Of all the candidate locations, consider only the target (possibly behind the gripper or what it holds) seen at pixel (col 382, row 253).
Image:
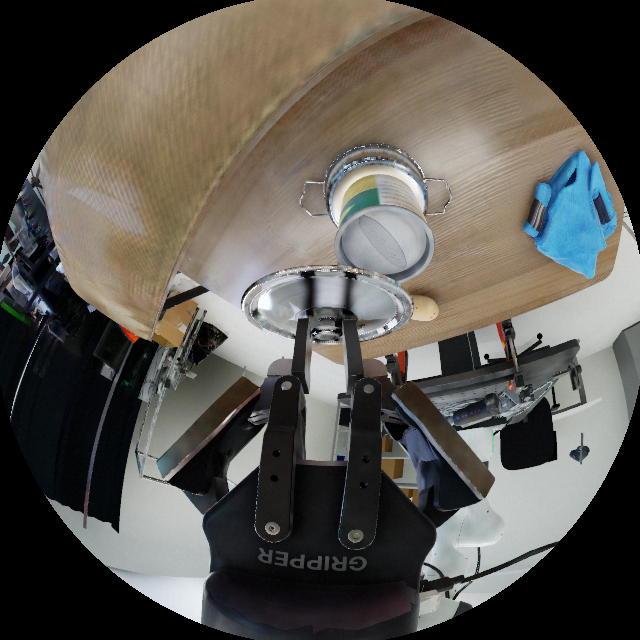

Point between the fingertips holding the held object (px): (327, 331)
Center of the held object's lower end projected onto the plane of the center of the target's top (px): (334, 265)
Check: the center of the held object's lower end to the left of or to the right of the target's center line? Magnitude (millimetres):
31.7 mm left
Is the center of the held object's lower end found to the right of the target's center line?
No
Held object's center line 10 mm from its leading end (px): (327, 329)
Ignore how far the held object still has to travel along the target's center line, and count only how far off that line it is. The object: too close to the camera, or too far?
Too far
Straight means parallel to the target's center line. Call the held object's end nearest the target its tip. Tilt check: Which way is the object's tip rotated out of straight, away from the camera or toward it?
The tip is rotated 10° toward the camera.
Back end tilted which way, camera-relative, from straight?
Away from the camera.
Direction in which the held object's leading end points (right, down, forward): [0.03, -0.92, 0.39]
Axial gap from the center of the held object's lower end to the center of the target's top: 40.9 mm
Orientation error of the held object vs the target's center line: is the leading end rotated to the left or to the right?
Left
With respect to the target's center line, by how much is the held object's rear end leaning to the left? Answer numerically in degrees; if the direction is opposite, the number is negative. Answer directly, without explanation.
-5
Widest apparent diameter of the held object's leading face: 146 px
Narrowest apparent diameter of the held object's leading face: 65 px
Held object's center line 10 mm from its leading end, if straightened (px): (325, 328)
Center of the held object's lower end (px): (327, 313)
